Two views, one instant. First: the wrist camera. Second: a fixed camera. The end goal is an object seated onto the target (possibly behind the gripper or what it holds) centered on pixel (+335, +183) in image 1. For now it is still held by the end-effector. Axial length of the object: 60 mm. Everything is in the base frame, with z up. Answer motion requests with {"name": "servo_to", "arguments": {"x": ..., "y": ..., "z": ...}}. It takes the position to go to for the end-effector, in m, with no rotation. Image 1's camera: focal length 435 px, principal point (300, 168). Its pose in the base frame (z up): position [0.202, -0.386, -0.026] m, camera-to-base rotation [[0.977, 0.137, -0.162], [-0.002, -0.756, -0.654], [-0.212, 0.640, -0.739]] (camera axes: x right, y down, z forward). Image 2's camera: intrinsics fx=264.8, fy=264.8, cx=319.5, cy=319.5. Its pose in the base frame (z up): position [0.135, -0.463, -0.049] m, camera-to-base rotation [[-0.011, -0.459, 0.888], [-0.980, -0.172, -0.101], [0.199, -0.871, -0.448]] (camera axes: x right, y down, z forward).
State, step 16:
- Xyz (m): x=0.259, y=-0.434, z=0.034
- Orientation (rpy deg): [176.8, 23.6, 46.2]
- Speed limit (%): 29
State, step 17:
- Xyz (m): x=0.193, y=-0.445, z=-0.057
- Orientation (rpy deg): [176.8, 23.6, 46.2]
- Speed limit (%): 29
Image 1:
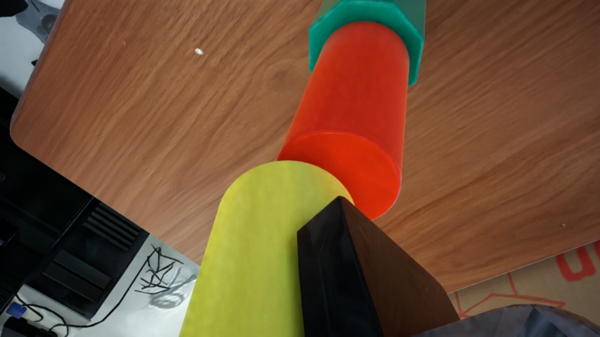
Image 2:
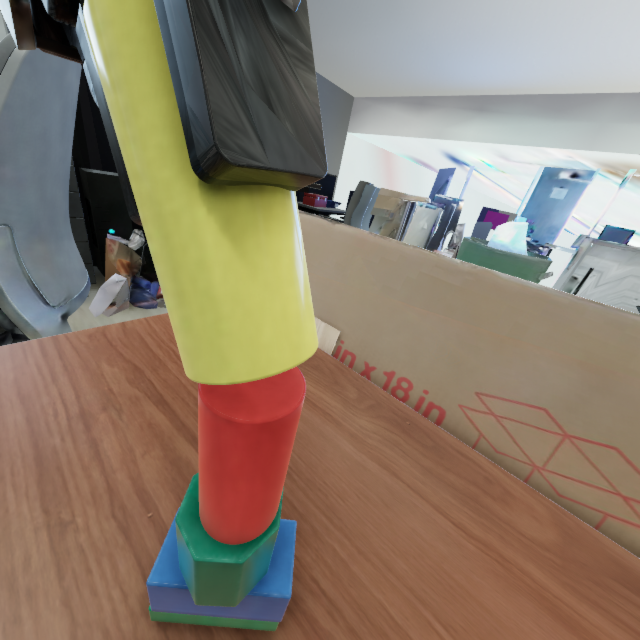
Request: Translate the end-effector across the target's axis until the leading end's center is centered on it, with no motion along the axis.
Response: {"name": "servo_to", "arguments": {"x": 0.201, "y": -0.444, "z": -0.057}}

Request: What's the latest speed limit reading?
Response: 29%

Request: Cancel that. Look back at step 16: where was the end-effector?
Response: x=0.259, y=-0.434, z=0.034
